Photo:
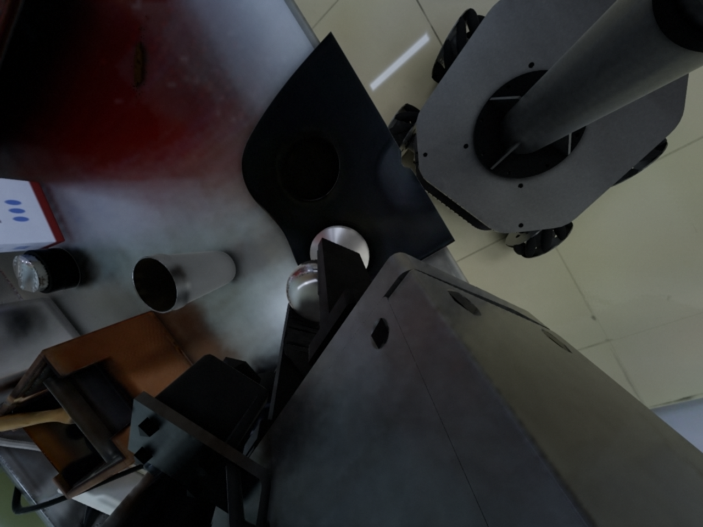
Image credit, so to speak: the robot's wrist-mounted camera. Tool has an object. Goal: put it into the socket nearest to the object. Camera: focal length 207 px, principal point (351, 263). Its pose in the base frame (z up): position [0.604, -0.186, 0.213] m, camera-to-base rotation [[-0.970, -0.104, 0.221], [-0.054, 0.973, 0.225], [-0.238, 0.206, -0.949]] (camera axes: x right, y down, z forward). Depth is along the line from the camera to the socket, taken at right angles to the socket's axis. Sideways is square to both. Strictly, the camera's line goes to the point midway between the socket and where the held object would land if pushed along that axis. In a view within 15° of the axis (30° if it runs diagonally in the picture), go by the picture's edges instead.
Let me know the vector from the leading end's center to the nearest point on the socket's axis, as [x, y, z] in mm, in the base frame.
[0.1, 0.4, 0.0]

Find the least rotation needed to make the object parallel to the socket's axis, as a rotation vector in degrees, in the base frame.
[9, 6, 0]

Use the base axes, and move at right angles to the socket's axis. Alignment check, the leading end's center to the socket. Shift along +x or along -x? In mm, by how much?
+x, 0.1 mm

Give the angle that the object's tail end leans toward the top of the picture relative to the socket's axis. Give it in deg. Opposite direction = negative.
-11

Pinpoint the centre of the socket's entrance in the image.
(342, 253)

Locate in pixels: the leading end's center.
(339, 254)

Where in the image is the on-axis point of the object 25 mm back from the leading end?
(334, 264)

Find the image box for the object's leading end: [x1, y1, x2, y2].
[311, 225, 369, 280]

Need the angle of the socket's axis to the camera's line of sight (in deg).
19°

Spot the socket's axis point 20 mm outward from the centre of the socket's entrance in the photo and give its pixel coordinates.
(336, 256)

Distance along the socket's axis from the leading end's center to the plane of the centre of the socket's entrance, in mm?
Hard to tell at this size: roughly 0 to 21 mm. A closer look would help.

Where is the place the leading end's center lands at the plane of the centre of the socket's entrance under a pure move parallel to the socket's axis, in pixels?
(342, 253)

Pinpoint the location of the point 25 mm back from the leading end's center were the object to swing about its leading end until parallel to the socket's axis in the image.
(331, 259)
